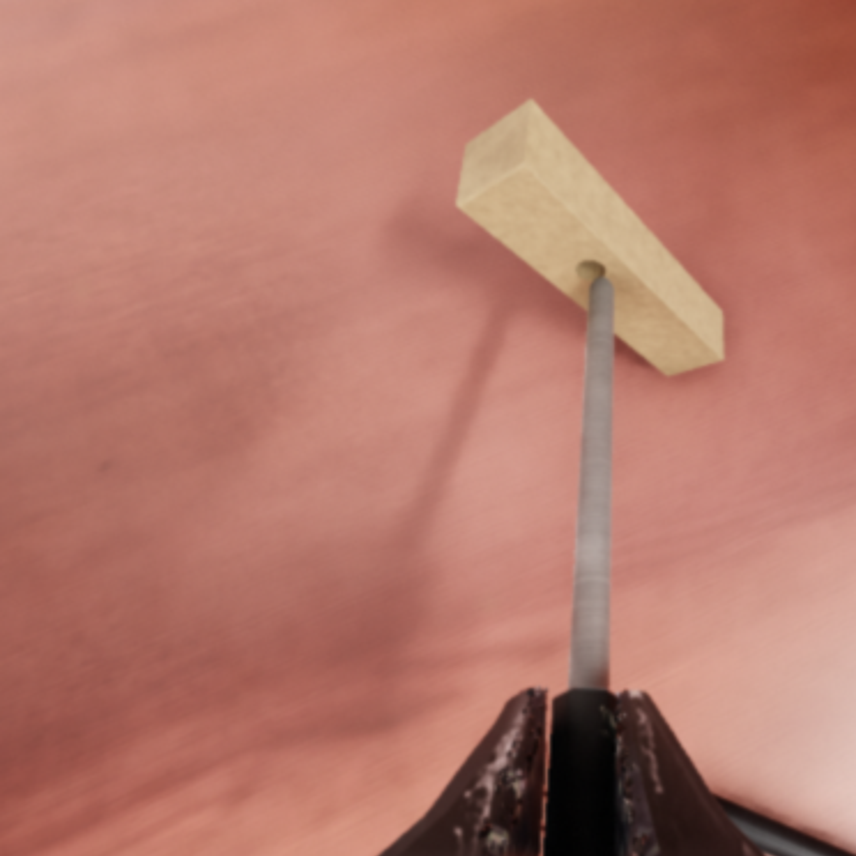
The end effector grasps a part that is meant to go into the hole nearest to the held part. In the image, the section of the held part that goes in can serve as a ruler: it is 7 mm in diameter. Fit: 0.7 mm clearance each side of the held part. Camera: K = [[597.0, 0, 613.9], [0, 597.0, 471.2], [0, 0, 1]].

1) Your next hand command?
Swing the part's tail end 17° farther from the camera, pivoting on its leading end. Move the part 3.3 mm left and 1.4 mm closer to the camera. Then push it straight in.
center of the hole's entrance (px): (590, 270)
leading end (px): (601, 284)
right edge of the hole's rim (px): (606, 271)
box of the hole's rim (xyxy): [575, 260, 606, 280]
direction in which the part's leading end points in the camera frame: [0.01, -0.81, 0.59]
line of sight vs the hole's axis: 52°
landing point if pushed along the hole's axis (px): (602, 275)
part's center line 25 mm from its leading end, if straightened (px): (597, 364)
